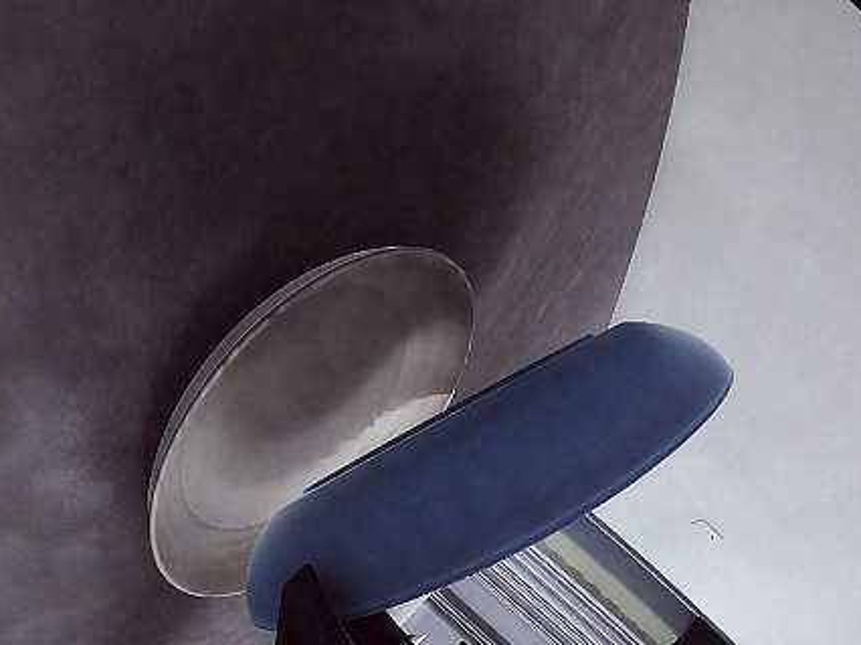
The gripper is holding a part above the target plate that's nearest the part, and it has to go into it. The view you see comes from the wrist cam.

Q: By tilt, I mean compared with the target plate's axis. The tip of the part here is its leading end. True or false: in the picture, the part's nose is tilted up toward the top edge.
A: True
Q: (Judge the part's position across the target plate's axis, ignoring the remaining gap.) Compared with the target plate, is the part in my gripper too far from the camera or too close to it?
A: It's too close to the camera.
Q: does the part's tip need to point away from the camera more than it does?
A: yes
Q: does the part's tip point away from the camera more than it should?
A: no
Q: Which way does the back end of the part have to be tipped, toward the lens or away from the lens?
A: Toward the lens
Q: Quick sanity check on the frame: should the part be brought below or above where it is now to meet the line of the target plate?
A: Below
